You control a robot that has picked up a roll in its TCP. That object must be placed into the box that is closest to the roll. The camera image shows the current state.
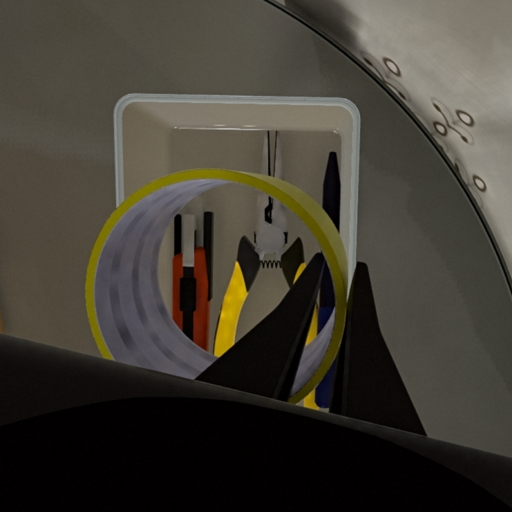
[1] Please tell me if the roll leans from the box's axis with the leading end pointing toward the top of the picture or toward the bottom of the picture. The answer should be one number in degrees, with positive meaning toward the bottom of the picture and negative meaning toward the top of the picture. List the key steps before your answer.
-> Leading end at (247, 275)
30 mm back along its center line: (226, 292)
If it were straight, that would be at (233, 289)
The difference has a component of 3.4 px toward the bottom of the picture
At about 2.81 px/mm, that's 3.4 / 2.81 = 1.2 mm
Its tail end leans asin(1.2 / 30) = 2° that way, so its leading end points toward the top of the picture
Answer: -2

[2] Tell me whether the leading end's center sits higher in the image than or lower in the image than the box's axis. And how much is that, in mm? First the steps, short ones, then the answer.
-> Leading end at (247, 275), box at (235, 293)
Gap along the axis ≈ 10.2 mm
Pushed straight in, it lands at (251, 271)
Its miss has a component of 21.8 px toward the top of the picture
Scale that way ≈ 2.23 px/mm
Offset = 21.8 / 2.23 = 9.8 mm
Answer: Higher, 9.8 mm

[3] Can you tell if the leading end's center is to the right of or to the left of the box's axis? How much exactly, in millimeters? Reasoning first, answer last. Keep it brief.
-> Leading end at (247, 275), box at (235, 293)
Gap along the axis ≈ 10.2 mm
Pushed straight in, it lands at (251, 271)
Its miss has a component of 16.0 px to the right
Scale that way ≈ 2.25 px/mm
Offset = 16.0 / 2.25 = 7.1 mm
Answer: Right, 7.1 mm

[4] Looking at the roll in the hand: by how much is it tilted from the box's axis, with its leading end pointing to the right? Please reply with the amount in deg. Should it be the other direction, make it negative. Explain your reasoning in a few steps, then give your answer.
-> Leading end at (247, 275)
30 mm back along its center line: (226, 292)
If it were straight, that would be at (233, 289)
The difference has a component of 6.8 px to the left
At about 2.84 px/mm, that's 6.8 / 2.84 = 2.4 mm
Its tail end leans asin(2.4 / 30) = 5° that way, so its leading end points to the right
Answer: +5
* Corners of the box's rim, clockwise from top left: (117, 98), (355, 103), (343, 471), (127, 465)
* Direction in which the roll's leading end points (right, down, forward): [0.09, -0.15, 0.98]
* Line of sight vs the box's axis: 16 degrees
